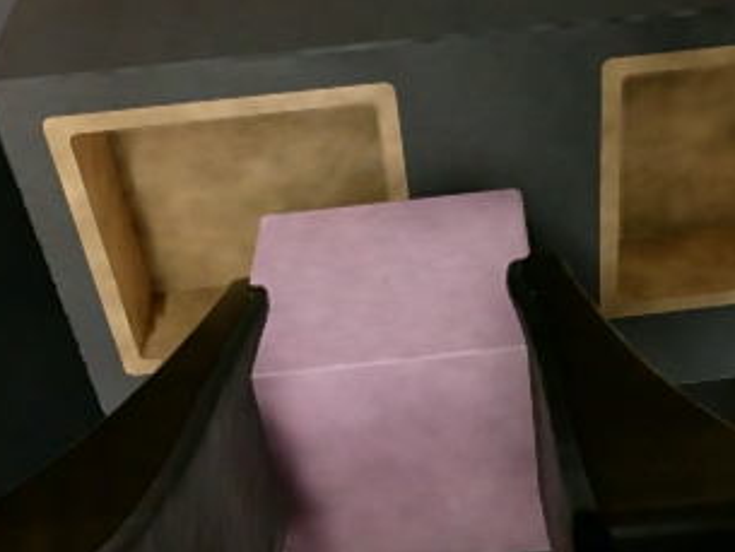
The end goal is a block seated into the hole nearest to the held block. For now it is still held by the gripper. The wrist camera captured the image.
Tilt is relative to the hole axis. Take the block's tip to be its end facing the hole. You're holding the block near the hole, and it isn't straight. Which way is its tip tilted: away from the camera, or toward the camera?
away
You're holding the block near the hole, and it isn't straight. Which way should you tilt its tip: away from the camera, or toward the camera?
toward
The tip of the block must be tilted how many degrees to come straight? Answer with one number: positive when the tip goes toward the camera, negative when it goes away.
+2°
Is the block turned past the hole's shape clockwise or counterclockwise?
counterclockwise
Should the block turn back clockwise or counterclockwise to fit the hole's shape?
clockwise
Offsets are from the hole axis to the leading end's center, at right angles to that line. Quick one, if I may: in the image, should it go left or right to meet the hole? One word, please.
left
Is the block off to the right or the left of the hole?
It's off to the right.
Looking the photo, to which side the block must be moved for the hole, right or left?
Left
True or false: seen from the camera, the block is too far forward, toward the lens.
False
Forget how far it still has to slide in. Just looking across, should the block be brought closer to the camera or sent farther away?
closer
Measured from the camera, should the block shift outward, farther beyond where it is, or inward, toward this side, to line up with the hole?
Inward
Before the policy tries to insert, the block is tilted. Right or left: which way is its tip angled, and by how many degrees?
Right, 3 degrees
